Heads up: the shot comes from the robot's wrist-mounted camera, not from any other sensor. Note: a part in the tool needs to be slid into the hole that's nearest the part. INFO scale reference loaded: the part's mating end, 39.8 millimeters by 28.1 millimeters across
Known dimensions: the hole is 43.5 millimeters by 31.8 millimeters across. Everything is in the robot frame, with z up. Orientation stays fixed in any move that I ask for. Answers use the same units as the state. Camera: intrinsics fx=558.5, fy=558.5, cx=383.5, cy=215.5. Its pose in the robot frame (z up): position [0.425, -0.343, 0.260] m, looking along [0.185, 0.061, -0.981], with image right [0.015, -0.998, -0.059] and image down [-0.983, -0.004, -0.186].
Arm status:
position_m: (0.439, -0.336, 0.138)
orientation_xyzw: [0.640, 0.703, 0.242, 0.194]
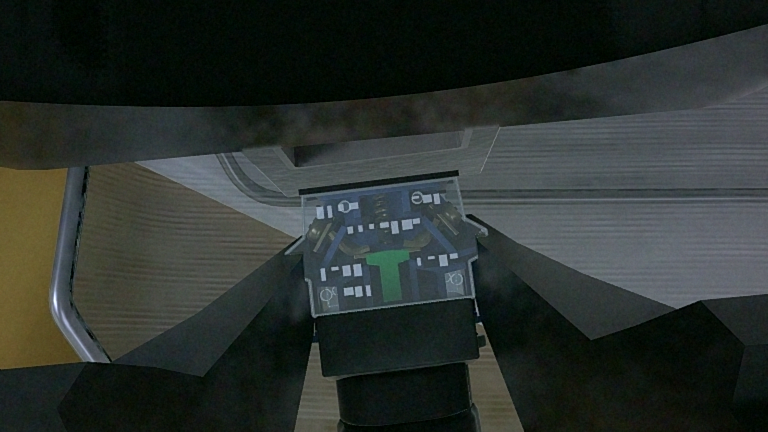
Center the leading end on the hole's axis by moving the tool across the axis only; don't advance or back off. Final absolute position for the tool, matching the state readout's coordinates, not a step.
(0.439, -0.336, 0.133)
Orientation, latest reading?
[0.640, 0.703, 0.242, 0.194]
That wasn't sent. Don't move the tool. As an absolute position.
(0.439, -0.336, 0.138)
